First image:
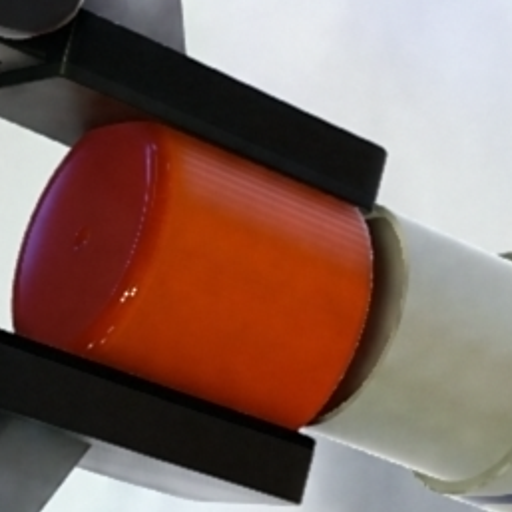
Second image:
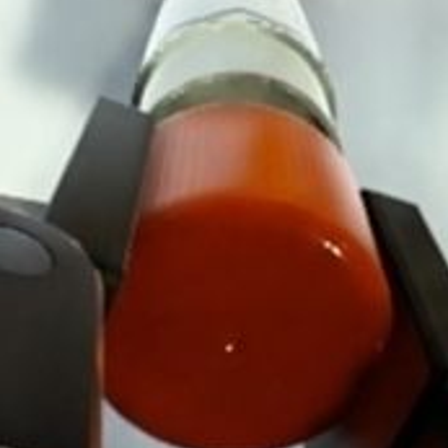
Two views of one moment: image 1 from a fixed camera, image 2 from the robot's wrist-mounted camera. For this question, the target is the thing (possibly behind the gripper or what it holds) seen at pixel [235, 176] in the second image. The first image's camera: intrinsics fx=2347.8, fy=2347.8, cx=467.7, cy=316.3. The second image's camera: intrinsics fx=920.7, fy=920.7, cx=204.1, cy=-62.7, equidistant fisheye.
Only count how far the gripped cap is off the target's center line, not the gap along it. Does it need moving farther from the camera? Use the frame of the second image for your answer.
No.
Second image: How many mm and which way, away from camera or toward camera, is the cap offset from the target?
4.4 mm away from the camera.
